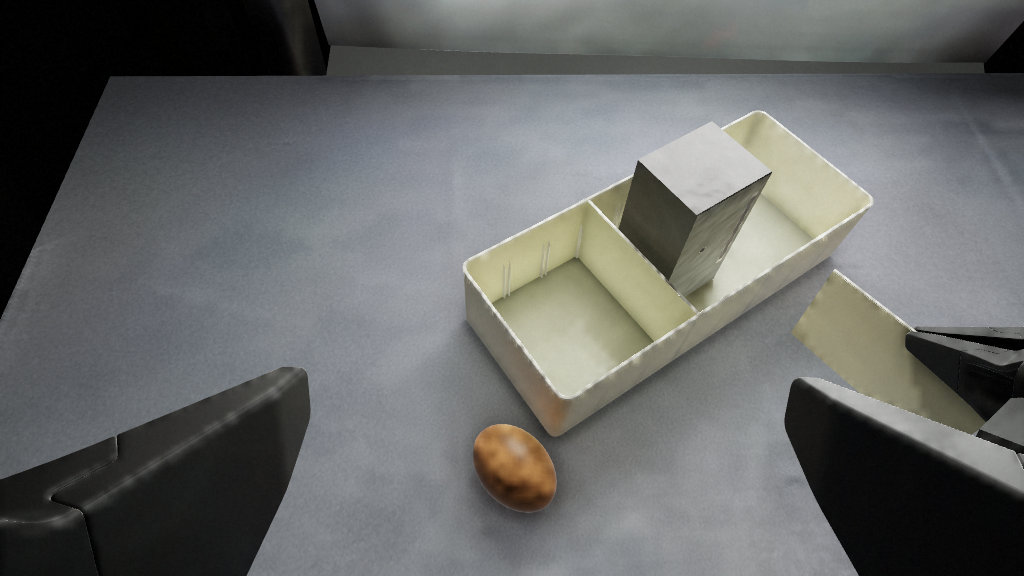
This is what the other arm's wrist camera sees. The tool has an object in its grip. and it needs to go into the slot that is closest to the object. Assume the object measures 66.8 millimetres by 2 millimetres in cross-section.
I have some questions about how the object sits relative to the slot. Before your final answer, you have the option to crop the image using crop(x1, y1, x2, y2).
crop(654, 80, 1024, 450)
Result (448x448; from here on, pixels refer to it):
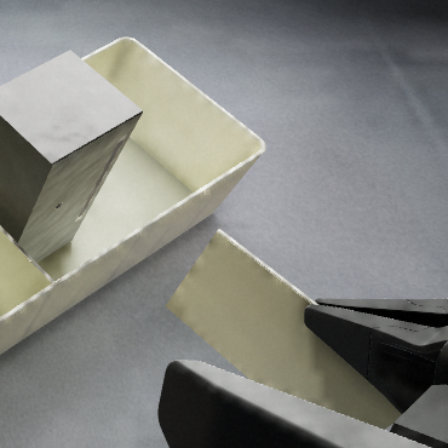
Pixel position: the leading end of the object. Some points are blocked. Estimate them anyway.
(190, 269)
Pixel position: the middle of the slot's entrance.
(99, 181)
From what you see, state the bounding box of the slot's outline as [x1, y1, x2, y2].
[77, 139, 124, 218]
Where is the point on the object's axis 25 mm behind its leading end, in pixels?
(229, 301)
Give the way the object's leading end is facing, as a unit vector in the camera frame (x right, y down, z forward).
[-0.57, -0.65, 0.50]
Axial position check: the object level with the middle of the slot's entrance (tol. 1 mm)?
no
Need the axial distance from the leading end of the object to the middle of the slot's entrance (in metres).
0.0684
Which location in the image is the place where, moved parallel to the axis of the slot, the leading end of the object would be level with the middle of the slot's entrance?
(99, 185)
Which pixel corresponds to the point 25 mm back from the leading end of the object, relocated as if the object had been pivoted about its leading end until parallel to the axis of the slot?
(227, 303)
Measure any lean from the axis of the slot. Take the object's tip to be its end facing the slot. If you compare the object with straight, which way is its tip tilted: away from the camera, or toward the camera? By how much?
Away from the camera, 3 degrees
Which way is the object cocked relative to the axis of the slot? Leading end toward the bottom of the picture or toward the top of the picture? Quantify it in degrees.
3 deg down
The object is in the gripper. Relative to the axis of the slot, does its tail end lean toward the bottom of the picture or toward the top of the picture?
up
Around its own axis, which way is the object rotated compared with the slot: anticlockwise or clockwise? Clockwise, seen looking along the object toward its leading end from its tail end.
clockwise
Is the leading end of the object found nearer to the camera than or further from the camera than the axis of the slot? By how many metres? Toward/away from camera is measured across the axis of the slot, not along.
Hard to tell from this view: probably between 0.0050 m further and 0.0160 m further. I'd look again from closer, or from another side.
